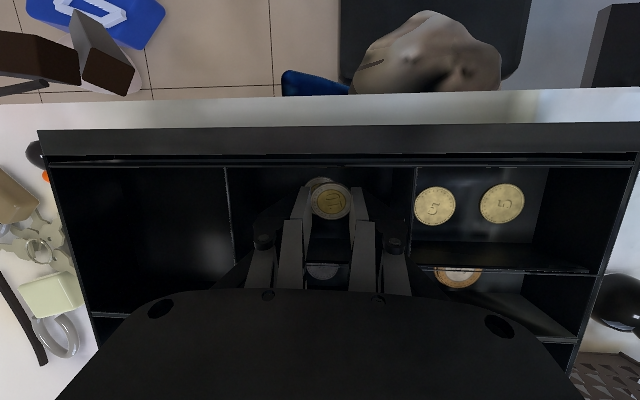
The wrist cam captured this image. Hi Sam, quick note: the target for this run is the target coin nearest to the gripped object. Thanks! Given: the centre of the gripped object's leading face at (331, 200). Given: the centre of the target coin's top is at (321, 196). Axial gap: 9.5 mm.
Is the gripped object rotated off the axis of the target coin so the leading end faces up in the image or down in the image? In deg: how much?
18 degrees up
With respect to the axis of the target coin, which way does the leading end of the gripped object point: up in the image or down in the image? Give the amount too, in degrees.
18 degrees up
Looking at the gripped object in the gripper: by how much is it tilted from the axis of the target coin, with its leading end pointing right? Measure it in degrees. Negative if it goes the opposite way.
0
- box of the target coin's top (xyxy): [301, 177, 341, 215]
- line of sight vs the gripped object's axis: 32 degrees
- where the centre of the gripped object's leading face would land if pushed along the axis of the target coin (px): (331, 197)
